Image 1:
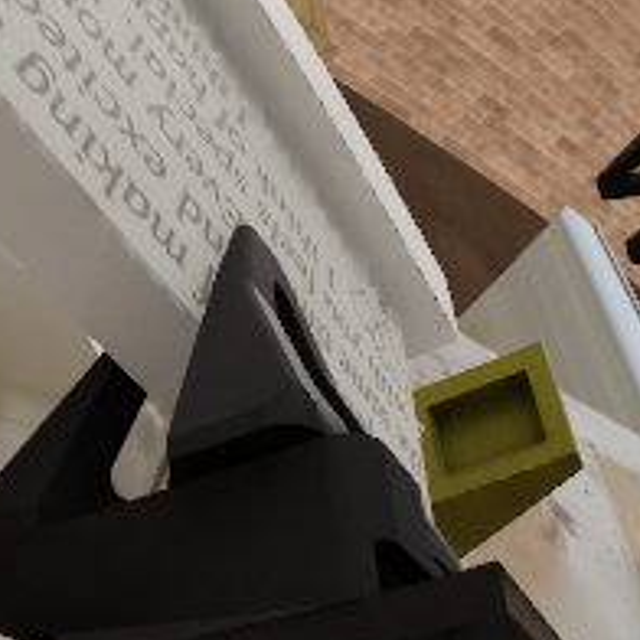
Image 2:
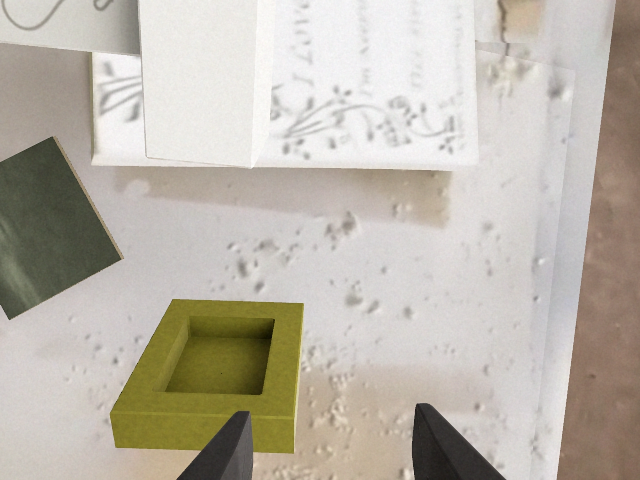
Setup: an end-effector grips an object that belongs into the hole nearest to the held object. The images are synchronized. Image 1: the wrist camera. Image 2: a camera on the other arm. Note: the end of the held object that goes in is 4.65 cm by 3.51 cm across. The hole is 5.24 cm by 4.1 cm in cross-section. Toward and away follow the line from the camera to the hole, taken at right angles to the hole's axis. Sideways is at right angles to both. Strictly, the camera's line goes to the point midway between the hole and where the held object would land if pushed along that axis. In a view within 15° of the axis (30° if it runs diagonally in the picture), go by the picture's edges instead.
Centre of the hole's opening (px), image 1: (484, 423)
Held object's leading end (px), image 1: (398, 330)
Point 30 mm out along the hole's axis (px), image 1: (463, 391)
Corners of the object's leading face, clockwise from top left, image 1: (342, 319), (445, 278), (461, 341), (349, 384)
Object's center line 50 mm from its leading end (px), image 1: (343, 245)
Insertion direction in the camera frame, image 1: [0.50, 0.56, 0.66]
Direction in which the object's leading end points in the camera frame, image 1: [0.48, 0.62, 0.62]
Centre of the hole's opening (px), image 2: (220, 350)
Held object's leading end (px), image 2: (214, 146)
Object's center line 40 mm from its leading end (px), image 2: (215, 27)
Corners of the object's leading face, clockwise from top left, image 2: (144, 159), (182, 127), (269, 136), (253, 169)
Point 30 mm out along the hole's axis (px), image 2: (216, 287)
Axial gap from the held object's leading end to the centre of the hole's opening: 84.3 mm
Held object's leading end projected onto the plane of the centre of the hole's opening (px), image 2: (224, 340)
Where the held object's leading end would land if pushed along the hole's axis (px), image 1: (468, 428)

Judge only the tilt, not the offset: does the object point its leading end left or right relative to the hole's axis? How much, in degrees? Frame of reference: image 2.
Left, 4 deg

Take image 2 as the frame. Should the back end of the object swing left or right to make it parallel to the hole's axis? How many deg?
Left, 4 deg

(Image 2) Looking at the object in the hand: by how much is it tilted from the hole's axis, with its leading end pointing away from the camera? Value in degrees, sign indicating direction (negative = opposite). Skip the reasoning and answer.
2

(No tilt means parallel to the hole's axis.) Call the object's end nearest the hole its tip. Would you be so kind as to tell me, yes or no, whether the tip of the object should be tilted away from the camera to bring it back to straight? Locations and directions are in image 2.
No

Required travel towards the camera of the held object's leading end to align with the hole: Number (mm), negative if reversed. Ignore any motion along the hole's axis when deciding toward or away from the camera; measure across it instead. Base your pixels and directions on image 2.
7.5

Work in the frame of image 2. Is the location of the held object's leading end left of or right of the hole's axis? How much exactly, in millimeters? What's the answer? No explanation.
Right, 2.2 mm

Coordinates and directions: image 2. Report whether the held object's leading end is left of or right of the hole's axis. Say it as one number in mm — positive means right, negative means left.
2.2
